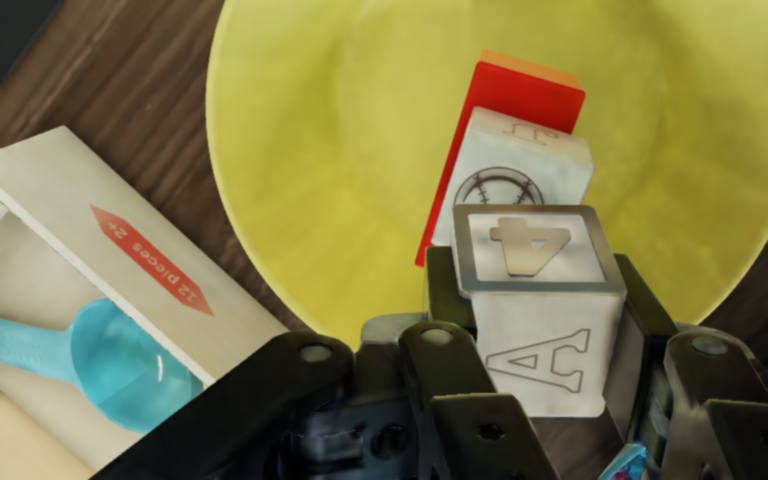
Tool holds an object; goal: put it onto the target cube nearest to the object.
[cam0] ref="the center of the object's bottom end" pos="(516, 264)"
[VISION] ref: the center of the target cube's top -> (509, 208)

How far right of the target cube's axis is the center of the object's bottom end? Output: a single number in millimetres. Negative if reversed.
2.3

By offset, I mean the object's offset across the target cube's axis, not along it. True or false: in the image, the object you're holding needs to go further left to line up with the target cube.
True

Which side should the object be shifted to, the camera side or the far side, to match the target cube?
The camera side, 7.5 mm.

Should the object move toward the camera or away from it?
toward

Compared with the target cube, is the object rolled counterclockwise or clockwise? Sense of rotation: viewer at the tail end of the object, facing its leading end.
Counterclockwise

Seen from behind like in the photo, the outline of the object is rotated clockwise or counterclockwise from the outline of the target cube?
counterclockwise

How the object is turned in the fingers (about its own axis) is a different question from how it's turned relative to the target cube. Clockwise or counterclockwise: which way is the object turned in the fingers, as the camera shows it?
counterclockwise

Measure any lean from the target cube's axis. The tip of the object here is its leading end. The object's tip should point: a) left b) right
b

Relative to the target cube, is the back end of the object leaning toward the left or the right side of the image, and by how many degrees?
Toward the right side, 9 degrees

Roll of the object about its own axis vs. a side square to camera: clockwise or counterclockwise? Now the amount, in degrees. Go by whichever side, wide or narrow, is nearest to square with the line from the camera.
Clockwise, 16 degrees

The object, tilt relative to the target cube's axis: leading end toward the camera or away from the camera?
Toward

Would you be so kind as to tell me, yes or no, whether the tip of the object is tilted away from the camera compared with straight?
No

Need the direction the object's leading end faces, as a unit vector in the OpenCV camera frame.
[0.01, -0.53, 0.85]

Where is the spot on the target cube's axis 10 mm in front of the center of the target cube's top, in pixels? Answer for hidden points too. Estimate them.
(508, 221)

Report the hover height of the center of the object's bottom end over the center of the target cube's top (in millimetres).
16.6 mm

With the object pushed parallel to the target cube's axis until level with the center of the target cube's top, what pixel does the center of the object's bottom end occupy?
(517, 239)

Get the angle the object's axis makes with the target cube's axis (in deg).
16 degrees
